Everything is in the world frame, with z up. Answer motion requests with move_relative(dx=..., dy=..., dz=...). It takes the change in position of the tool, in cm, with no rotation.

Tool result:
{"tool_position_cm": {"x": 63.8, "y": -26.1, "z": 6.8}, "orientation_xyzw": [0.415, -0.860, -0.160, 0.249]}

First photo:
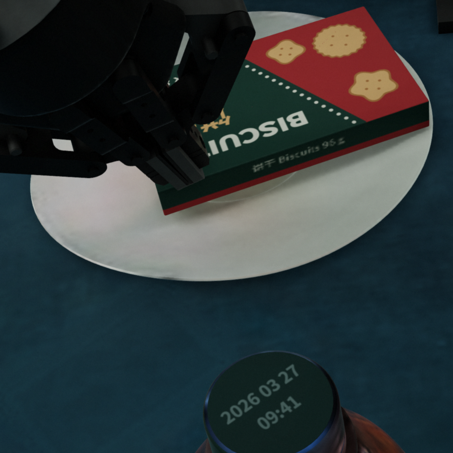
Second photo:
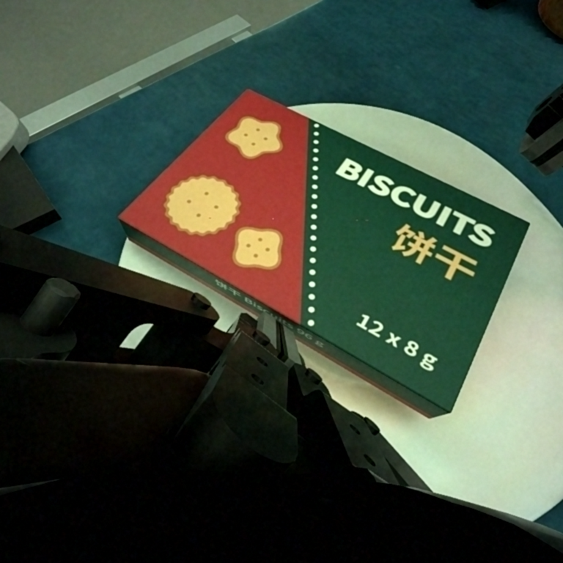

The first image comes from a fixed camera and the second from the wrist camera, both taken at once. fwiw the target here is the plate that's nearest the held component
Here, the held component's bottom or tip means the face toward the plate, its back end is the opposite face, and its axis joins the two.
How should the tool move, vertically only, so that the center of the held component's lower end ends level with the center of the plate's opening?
move_relative(dx=0.0, dy=0.0, dz=-0.3)
